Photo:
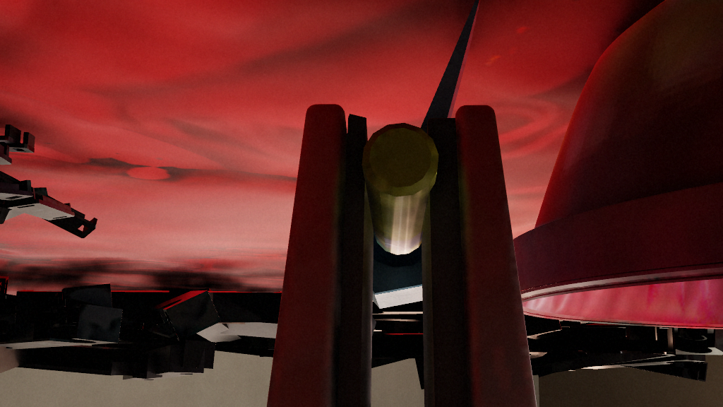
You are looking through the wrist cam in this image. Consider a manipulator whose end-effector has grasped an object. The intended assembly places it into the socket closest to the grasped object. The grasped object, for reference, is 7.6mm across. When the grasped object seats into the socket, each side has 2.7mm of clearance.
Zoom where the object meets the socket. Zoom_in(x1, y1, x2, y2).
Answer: zoom_in(320, 140, 520, 340)
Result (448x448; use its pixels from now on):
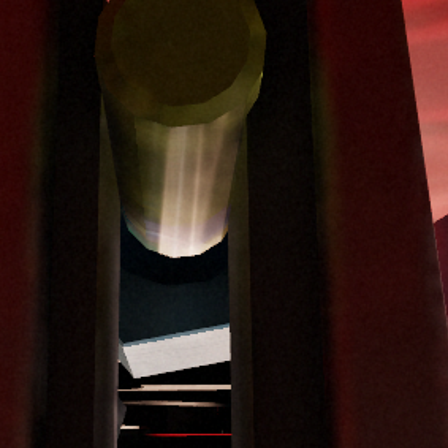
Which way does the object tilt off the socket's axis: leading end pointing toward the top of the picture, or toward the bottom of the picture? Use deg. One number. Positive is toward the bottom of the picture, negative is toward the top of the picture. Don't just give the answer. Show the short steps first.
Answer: Leading end at (179, 200)
30 mm back along its center line: (180, 80)
If it were straight, that would be at (179, 96)
The difference has a component of 16.1 px toward the top of the picture
At about 20.62 px/mm, that's 16.1 / 20.62 = 0.8 mm
Its tail end leans asin(0.8 / 30) = 2° that way, so its leading end points toward the bottom of the picture
Answer: +2
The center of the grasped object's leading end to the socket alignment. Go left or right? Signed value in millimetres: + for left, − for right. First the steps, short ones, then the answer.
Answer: Leading end at (179, 200), socket at (177, 190)
Gap along the axis ≈ 7.1 mm
Pushed straight in, it lands at (178, 218)
Its miss has a component of 1.7 px right
Scale that way ≈ 14.68 px/mm
Offset = 1.7 / 14.68 = 0.1 mm
Answer: +0.1
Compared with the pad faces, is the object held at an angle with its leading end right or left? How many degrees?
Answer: 0 deg
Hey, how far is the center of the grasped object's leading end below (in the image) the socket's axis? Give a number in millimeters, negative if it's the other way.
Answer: +1.9
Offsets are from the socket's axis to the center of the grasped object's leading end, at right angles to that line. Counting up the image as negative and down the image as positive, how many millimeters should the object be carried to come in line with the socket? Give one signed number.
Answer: -1.9 mm
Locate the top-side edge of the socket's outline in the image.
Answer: (176, 97)
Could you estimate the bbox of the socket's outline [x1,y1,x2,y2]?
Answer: [84, 98, 270, 285]
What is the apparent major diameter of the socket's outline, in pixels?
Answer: 190 px
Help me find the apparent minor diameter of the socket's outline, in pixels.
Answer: 184 px
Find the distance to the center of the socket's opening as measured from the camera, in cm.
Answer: 11.9 cm
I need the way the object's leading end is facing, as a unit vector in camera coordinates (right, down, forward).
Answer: [0.05, 0.22, 0.97]
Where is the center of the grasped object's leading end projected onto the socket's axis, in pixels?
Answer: (177, 172)
